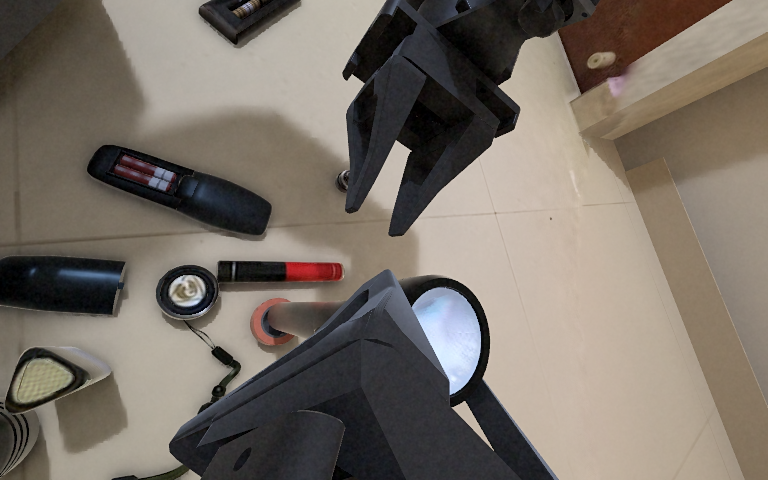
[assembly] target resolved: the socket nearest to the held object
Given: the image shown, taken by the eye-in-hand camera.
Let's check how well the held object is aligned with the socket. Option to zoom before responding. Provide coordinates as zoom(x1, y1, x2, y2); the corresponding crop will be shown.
zoom(250, 260, 350, 360)
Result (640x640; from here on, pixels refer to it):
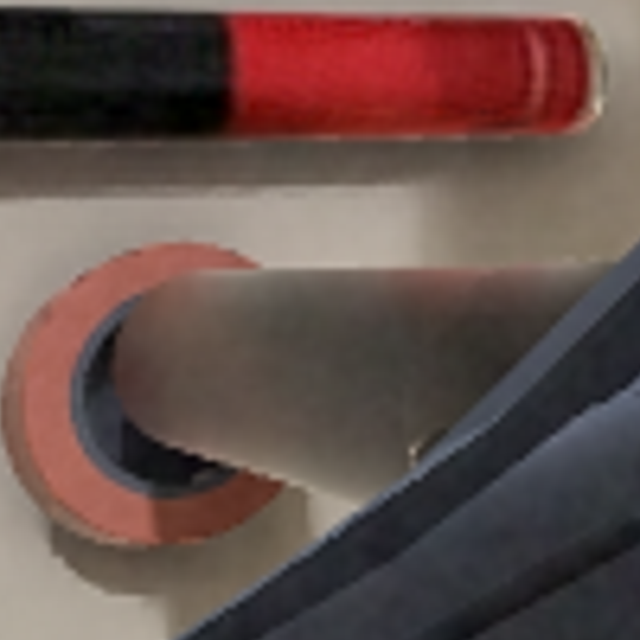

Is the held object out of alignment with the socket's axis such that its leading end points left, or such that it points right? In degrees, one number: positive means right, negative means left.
1
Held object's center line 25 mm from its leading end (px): (242, 364)
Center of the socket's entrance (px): (178, 390)
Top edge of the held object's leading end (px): (214, 269)
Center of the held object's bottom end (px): (202, 358)
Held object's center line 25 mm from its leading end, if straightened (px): (247, 344)

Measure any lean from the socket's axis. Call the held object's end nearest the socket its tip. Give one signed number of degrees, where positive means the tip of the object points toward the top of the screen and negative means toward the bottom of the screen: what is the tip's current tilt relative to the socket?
6
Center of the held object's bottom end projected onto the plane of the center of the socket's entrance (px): (194, 360)

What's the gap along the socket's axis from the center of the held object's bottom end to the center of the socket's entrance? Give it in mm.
Can't tell exactly when looking along the axis: roughly 0 to 28 mm. A look from the side would settle it.

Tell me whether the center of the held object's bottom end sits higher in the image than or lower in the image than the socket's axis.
Higher
